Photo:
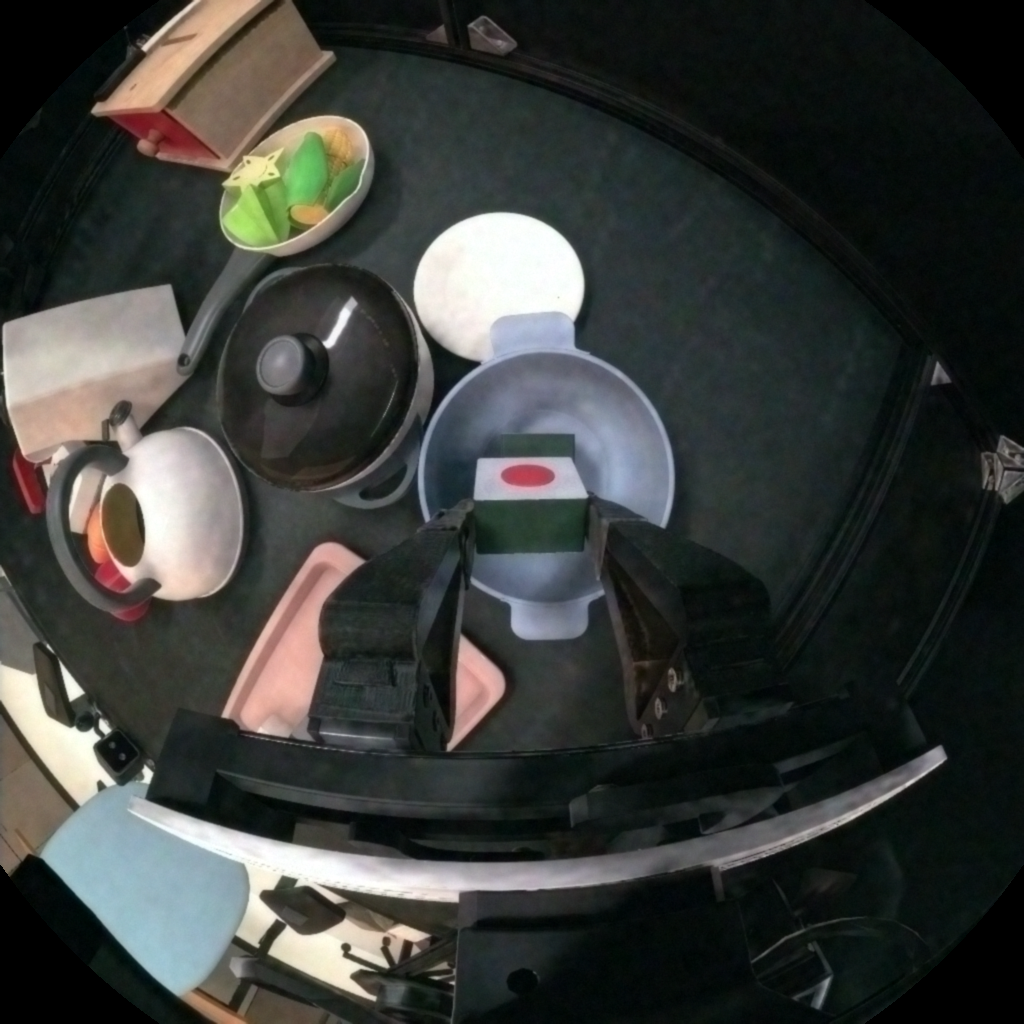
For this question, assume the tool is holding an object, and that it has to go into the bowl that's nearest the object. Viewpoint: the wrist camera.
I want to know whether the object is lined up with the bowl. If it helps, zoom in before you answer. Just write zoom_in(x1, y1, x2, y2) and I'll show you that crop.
zoom_in(230, 200, 780, 750)
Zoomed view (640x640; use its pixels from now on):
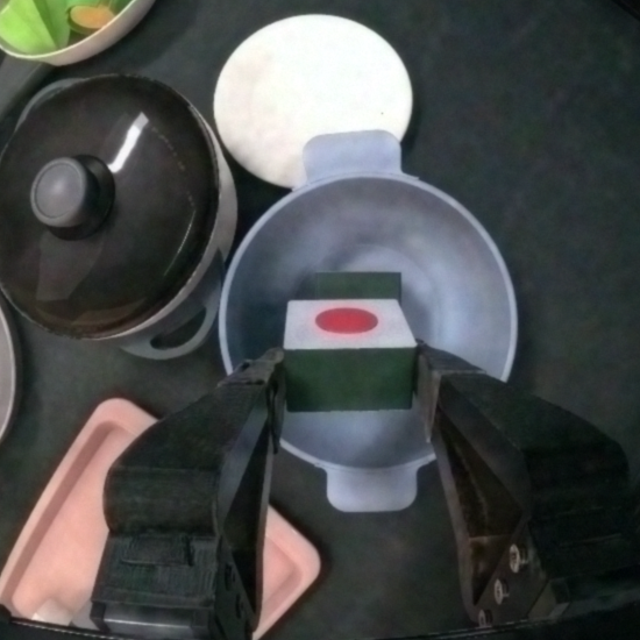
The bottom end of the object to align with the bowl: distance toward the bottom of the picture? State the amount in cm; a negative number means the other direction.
0.00
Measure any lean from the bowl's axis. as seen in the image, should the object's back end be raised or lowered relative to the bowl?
it should be raised.
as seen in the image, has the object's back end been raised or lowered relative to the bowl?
it's been lowered.
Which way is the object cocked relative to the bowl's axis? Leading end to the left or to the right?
left
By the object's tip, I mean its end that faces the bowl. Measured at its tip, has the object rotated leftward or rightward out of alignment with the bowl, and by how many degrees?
Leftward, 4°
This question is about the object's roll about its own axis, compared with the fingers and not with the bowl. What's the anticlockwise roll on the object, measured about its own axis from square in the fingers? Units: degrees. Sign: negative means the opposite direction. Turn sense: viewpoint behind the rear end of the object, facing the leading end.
0
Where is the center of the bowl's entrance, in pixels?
[370, 324]
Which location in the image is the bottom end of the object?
[342, 327]
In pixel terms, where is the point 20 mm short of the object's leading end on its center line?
[346, 354]
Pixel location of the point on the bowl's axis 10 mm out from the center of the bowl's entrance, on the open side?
[372, 326]
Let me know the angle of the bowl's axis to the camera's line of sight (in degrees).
4°
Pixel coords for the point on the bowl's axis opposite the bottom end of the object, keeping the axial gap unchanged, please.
[374, 327]
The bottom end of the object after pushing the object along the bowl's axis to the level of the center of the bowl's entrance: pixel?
[343, 324]
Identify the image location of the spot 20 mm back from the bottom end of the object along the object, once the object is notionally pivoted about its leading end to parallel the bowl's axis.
[341, 330]
